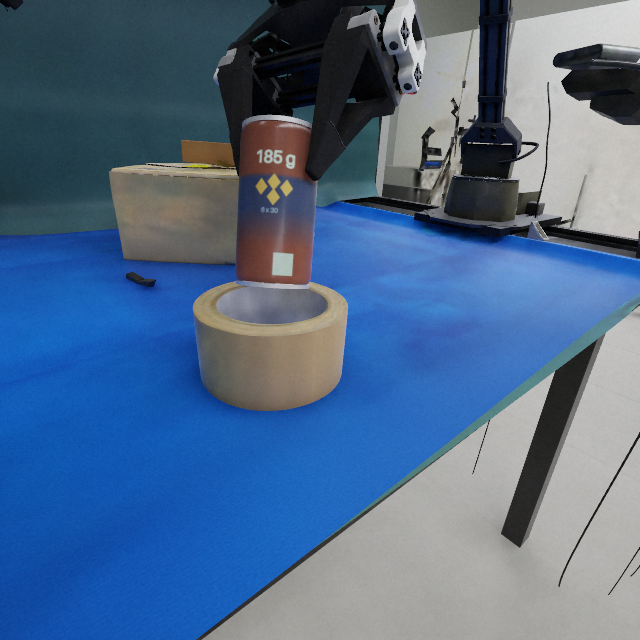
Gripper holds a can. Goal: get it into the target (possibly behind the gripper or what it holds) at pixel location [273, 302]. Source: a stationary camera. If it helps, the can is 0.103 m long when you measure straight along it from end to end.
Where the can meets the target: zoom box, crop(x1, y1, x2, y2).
crop(110, 120, 410, 420)
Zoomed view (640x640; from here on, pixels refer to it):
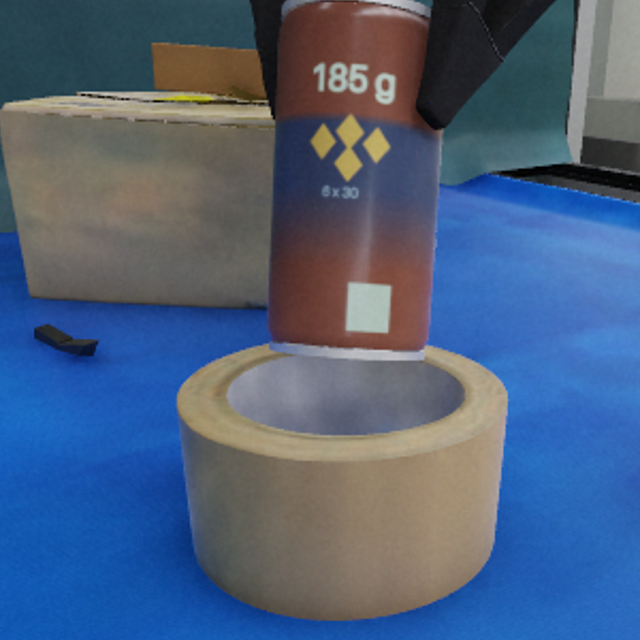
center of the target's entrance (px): (347, 388)
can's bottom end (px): (347, 353)
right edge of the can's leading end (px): (424, 358)
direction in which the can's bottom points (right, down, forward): [-0.07, 0.99, 0.14]
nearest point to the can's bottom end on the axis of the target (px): (347, 354)
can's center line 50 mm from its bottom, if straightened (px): (346, 196)
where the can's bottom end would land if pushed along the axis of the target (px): (347, 387)
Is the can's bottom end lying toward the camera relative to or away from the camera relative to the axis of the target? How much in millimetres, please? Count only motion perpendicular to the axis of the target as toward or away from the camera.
away, 1 mm
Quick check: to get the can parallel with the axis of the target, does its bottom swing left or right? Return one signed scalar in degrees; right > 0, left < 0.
3
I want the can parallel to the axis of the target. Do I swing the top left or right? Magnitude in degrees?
left, 3 deg
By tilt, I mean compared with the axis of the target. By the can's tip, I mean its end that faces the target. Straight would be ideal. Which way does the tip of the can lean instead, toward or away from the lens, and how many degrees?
Toward the lens, 16°
